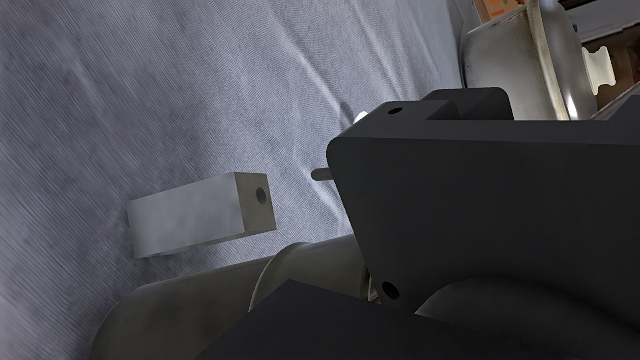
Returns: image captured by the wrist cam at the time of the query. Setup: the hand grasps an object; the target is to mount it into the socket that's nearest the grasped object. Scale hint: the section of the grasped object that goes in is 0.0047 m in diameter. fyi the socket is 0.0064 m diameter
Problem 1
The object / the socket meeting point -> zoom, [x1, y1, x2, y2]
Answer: [240, 130, 350, 240]
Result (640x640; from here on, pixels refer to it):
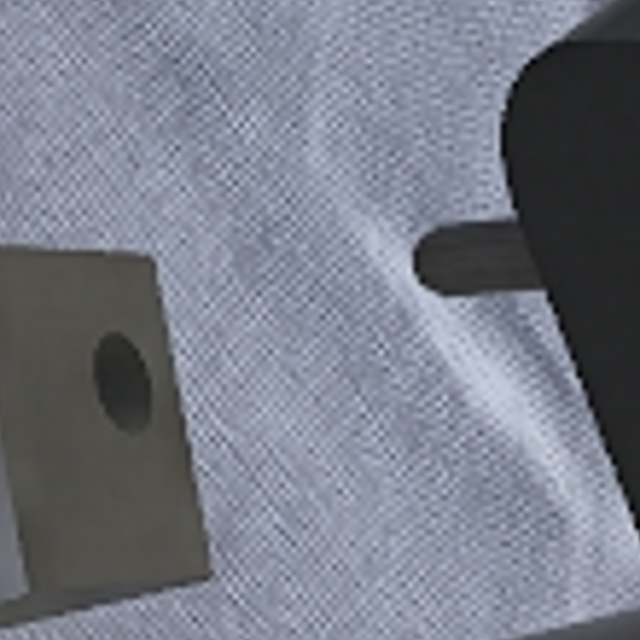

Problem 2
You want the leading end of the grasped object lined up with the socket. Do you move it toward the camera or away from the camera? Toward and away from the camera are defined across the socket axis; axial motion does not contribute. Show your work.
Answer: Leading end at (426, 263), socket at (123, 383)
Gap along the axis ≈ 20.5 mm
Pushed straight in, it lands at (141, 339)
Its miss has a component of 28.9 px away from the camera
Scale that way ≈ 8.38 px/mm
Offset = 28.9 / 8.38 = 3.4 mm
So: toward

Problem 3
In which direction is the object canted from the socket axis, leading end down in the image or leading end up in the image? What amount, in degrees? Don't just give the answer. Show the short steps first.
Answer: Leading end at (426, 263)
10 mm back along its center line: (566, 249)
If it were straight, that would be at (574, 223)
The difference has a component of 23.0 px down in the image
At about 17.08 px/mm, that's 23.0 / 17.08 = 1.3 mm
Its back end leans asin(1.3 / 10) = 7° that way, so its leading end points up in the image
So: up, 7 degrees
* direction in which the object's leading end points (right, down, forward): [-0.82, 0.07, 0.57]
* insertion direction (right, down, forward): [-0.87, 0.23, 0.44]
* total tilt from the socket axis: 12 degrees
